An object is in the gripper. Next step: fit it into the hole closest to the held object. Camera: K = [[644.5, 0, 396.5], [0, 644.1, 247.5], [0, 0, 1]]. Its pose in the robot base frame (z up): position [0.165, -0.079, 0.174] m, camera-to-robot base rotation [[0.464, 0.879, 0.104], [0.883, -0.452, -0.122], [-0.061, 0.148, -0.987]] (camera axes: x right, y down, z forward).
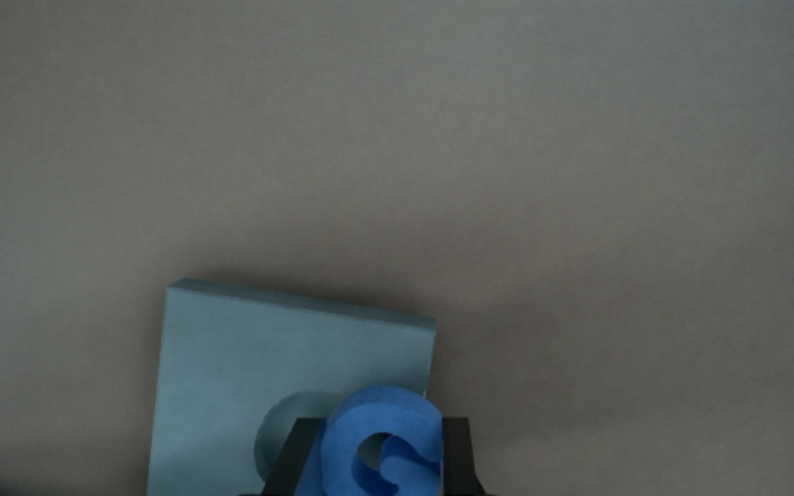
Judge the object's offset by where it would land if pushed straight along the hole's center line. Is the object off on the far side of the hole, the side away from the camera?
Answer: No
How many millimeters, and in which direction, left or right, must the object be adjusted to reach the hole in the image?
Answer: 15.9 mm, left
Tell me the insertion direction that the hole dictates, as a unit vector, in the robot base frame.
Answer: [0.00, 0.00, -1.00]
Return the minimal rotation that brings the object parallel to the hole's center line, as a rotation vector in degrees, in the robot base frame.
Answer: [0, -1, 0]
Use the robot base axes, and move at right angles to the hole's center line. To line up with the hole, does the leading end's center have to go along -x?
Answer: yes
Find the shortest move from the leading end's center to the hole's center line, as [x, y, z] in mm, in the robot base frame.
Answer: [-4.1, -17.9, 0.0]
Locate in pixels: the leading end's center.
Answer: (385, 439)
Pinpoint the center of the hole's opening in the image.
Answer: (319, 450)
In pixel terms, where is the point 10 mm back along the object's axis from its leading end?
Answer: (382, 458)
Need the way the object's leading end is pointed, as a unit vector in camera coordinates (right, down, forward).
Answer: [0.05, -0.17, 0.98]
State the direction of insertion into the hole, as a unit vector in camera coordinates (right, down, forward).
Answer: [0.06, -0.15, 0.99]
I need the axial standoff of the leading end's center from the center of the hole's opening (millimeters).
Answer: 2.4
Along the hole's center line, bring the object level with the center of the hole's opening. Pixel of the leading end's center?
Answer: (385, 435)
